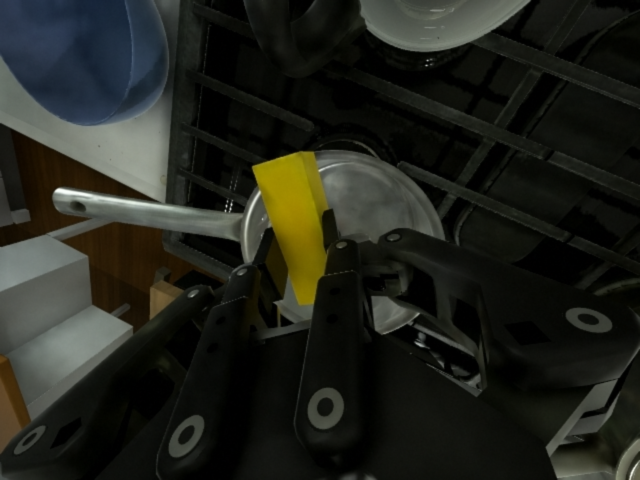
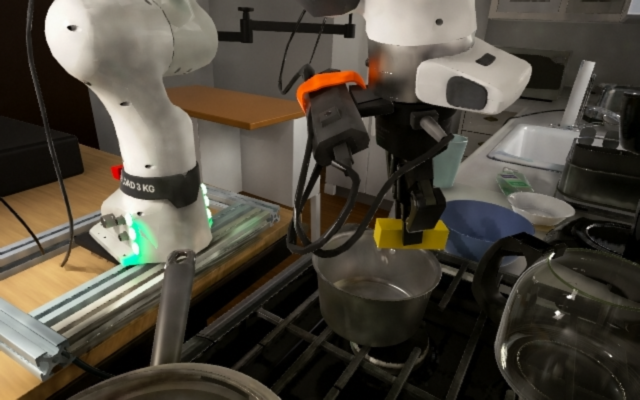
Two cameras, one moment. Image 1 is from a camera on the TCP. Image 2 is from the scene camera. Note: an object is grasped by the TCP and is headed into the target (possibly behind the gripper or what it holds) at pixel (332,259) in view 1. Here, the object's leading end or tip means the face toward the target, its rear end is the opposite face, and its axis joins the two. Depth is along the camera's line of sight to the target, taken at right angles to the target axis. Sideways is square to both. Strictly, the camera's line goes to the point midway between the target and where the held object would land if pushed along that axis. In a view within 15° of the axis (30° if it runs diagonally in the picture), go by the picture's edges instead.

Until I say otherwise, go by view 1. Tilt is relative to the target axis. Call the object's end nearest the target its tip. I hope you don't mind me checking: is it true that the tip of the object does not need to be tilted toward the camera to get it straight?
No
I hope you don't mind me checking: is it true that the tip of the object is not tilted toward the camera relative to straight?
Yes
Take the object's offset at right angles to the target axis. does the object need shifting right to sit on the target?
yes
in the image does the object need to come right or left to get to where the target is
right
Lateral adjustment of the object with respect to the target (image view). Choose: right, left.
Right
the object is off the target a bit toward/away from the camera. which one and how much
toward, 28 mm
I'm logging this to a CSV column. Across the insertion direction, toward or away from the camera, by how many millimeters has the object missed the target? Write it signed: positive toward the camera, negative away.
28
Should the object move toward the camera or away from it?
away
